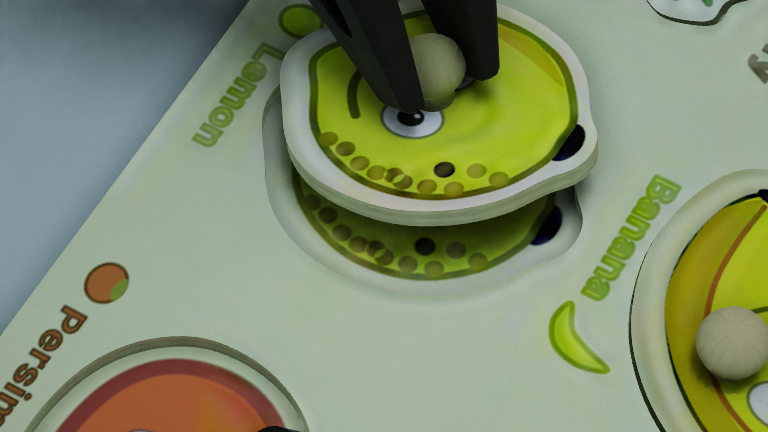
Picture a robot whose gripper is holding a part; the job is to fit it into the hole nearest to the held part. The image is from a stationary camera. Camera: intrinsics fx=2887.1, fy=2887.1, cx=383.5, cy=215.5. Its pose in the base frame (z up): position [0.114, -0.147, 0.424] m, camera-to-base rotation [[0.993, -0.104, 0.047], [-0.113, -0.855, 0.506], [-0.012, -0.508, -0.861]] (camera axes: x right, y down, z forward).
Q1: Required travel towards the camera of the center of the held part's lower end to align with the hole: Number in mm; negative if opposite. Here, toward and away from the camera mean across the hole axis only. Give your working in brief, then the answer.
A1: Bottom at (436, 115), hole at (419, 165)
Gap along the axis ≈ 7.8 mm
Pushed straight in, it lands at (436, 139)
Its miss has a component of 26.0 px further from the camera
Scale that way ≈ 5.01 px/mm
Offset = 26.0 / 5.01 = 5.2 mm
Answer: 5.2
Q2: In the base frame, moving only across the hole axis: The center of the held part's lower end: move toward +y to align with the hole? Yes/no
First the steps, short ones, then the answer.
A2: Move to the right ≈ -2.9 mm, along [0.99, -0.12, 0.00]
Move further from the camera ≈ -5.2 mm, along [0.12, 0.99, 0.00]
y: -2.9 × -0.12 + -5.2 × 0.99 = -4.8 mm
Answer: No
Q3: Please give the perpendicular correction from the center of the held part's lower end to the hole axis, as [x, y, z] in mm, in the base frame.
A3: [-3.5, -4.8, 0.0]
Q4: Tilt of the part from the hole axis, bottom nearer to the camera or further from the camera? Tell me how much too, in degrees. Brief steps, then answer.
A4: Bottom at (436, 115)
10 mm back along its center line: (430, 73)
If it were straight, that would be at (437, 82)
The difference has a component of 9.4 px further from the camera
At about 5.07 px/mm, that's 9.4 / 5.07 = 1.9 mm
Its back end leans asin(1.9 / 10) = 11° that way, so its bottom points nearer to the camera
Answer: 11° nearer
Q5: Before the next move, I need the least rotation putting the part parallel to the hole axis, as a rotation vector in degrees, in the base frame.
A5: [11, 5, 0]
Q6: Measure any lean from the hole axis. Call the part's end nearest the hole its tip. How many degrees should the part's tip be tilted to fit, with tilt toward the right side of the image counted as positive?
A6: -6°
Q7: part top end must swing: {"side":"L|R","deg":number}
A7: {"side":"R","deg":6}
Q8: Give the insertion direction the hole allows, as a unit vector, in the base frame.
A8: [0.00, 0.00, -1.00]
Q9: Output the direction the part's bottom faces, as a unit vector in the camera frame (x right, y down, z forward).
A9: [0.12, 0.66, 0.75]
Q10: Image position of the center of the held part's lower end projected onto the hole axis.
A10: (419, 141)
